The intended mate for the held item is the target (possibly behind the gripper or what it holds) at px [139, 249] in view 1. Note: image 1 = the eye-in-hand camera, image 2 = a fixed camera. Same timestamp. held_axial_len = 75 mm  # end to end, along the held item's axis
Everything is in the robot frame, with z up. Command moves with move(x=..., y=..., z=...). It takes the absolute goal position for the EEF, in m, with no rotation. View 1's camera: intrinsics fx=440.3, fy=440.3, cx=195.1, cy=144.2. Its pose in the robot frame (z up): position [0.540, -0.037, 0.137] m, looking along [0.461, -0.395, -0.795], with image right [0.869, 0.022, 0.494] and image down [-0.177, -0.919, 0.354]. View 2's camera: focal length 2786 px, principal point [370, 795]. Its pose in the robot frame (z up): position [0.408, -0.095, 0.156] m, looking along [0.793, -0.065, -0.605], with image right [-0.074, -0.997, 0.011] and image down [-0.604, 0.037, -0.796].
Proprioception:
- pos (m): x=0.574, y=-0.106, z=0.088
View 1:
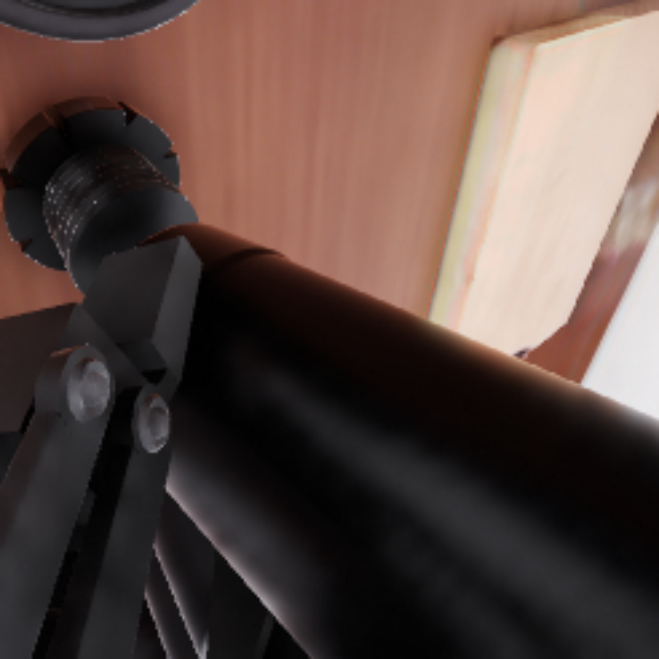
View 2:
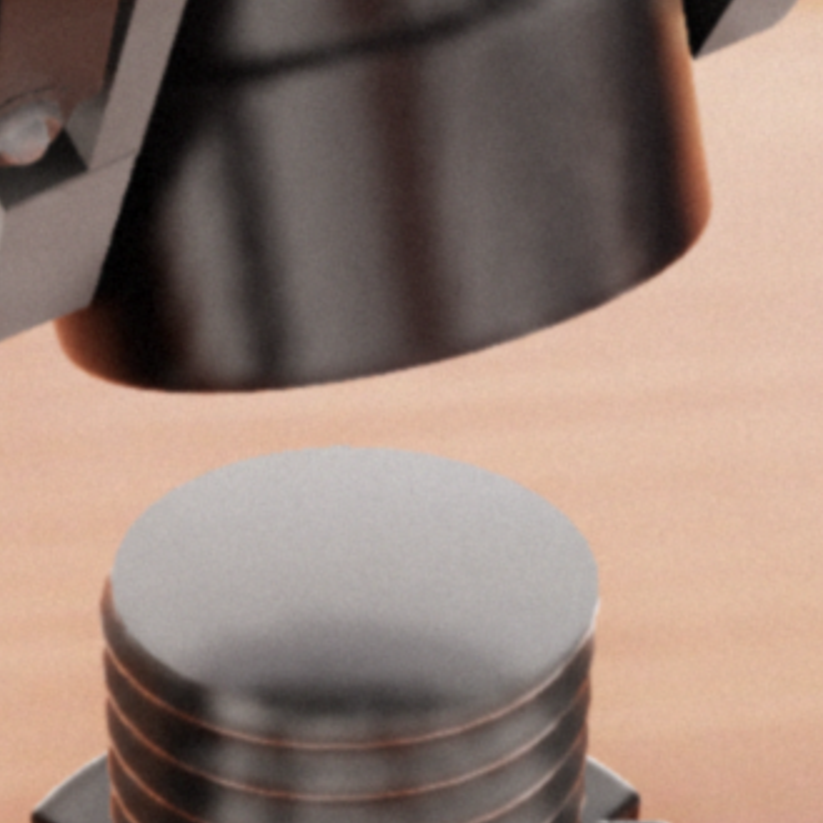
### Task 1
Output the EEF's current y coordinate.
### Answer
-0.106 m
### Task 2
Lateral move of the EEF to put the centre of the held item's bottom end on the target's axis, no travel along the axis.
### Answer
move(x=0.576, y=-0.104, z=0.088)
